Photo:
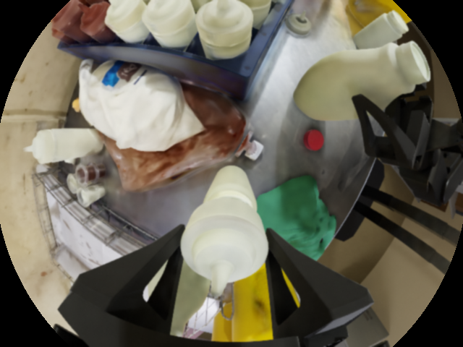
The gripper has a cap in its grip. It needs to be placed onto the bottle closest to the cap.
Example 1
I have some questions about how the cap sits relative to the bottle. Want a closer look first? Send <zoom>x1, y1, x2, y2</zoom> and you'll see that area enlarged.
<zoom>130, 120, 350, 340</zoom>
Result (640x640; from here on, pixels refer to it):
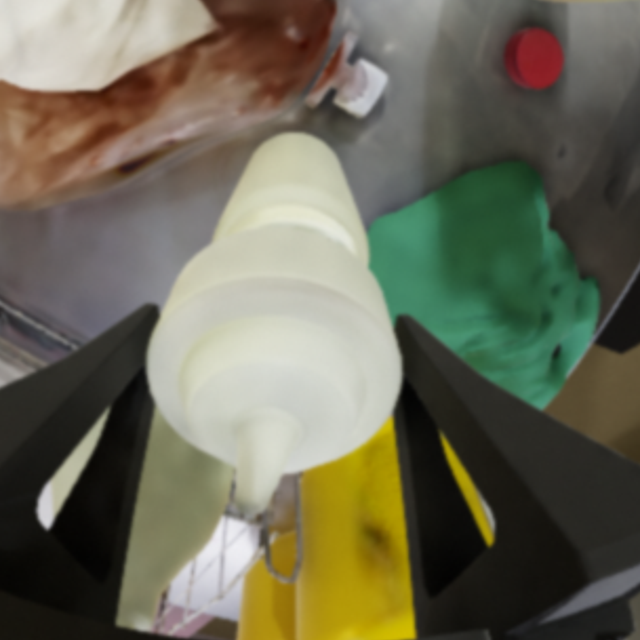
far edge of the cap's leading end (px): (271, 409)
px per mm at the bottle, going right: 3.2
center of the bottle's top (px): (288, 295)

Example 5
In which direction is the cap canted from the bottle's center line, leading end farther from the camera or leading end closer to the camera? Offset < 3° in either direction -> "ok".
ok

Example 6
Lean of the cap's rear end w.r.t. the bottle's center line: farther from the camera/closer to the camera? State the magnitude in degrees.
0°

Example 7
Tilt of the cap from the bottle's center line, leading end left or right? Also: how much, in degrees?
0°
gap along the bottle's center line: 31.7 mm

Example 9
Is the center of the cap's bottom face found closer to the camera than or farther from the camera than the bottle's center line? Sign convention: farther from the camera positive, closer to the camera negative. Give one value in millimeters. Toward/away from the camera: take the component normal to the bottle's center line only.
-7.4

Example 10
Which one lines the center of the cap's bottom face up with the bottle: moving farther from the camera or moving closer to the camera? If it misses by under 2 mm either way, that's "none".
farther
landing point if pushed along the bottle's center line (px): (281, 274)
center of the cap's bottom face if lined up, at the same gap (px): (284, 353)
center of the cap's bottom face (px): (277, 328)
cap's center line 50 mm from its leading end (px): (265, 489)
